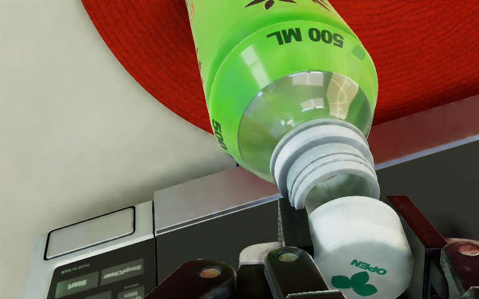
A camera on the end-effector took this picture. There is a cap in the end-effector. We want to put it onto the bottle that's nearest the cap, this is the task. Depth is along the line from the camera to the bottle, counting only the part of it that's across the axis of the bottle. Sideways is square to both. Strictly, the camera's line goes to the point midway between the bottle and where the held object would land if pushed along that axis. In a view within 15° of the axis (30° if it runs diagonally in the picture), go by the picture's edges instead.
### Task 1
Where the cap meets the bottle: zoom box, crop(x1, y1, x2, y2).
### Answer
crop(260, 129, 430, 299)
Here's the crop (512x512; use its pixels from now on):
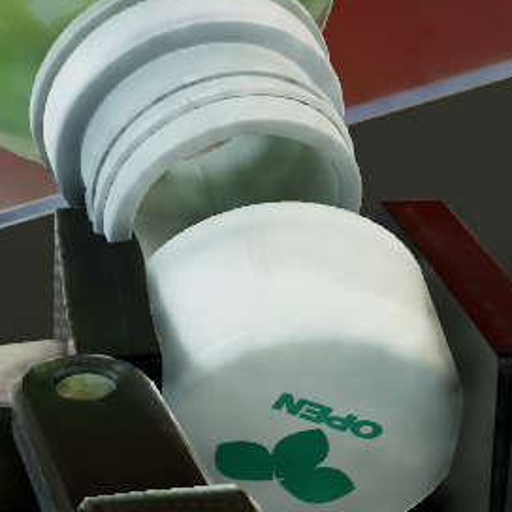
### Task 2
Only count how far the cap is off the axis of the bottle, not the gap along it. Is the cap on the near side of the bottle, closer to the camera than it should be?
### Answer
No
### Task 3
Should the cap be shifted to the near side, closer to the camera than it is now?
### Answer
Yes
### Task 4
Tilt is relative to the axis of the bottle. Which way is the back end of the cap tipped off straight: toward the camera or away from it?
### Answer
The back end is tipped toward the camera.
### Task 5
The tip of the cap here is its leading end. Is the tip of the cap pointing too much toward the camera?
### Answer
No
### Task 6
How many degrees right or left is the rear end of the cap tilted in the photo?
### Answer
7° left.
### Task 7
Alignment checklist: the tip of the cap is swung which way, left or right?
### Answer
right
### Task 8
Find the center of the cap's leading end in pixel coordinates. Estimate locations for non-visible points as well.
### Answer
(270, 312)
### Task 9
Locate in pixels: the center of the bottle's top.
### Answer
(237, 221)
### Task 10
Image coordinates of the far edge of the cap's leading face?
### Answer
(311, 409)
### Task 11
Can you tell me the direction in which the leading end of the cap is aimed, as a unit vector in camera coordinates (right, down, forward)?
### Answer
[0.00, -0.58, 0.82]
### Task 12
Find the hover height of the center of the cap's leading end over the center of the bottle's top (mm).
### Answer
5.1 mm
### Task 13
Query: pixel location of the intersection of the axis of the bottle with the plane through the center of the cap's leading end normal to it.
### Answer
(253, 256)
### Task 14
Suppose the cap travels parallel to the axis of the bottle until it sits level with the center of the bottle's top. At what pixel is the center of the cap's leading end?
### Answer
(254, 276)
